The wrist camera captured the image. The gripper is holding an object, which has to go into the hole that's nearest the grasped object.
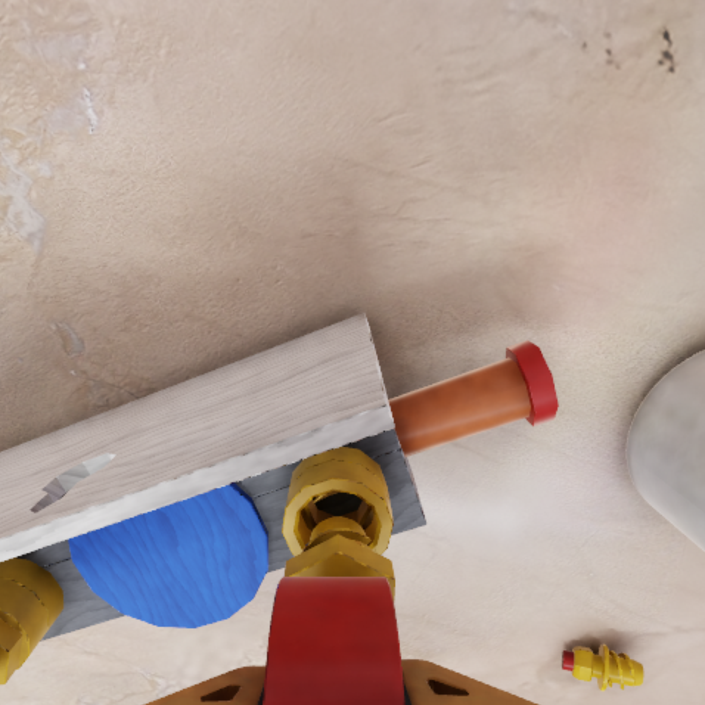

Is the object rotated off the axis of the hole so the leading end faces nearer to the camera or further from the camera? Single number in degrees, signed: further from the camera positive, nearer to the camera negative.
1
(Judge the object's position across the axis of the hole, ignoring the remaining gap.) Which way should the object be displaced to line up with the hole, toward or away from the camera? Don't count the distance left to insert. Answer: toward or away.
toward
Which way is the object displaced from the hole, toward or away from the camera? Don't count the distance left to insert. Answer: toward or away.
away
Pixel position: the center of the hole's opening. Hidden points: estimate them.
x=337, y=528
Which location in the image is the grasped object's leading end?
x=338, y=537
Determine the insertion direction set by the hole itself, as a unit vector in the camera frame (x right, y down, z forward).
[0.04, -0.41, 0.91]
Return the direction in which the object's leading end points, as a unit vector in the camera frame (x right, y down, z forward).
[0.02, -0.39, 0.92]
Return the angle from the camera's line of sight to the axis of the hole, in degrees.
31°
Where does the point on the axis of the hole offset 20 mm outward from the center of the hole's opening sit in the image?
x=336, y=573
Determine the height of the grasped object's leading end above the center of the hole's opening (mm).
0.2 mm
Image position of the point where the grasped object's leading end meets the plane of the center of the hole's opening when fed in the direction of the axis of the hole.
x=338, y=537
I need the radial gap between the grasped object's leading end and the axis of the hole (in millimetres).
2.8 mm
